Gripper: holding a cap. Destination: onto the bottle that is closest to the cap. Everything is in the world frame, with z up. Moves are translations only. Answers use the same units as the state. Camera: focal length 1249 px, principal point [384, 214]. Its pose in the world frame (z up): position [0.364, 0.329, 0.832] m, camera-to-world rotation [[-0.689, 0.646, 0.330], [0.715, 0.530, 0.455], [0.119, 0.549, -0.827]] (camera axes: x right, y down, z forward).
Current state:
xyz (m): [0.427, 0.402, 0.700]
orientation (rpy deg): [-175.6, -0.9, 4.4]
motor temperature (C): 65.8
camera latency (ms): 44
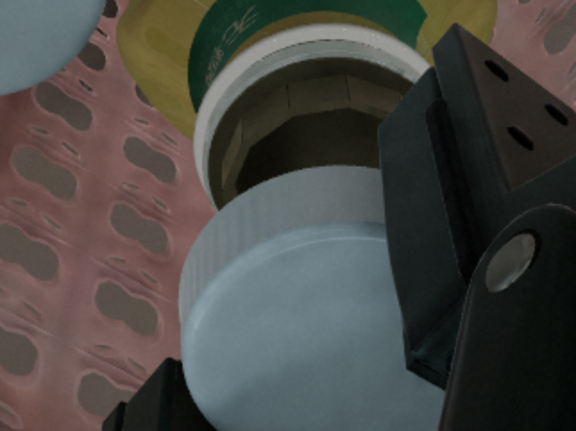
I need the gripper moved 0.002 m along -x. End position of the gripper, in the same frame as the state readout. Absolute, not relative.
[0.425, 0.402, 0.700]
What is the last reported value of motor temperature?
65.8 C
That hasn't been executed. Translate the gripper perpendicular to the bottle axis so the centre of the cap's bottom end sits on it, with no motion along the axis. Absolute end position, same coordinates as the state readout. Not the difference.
[0.428, 0.407, 0.700]
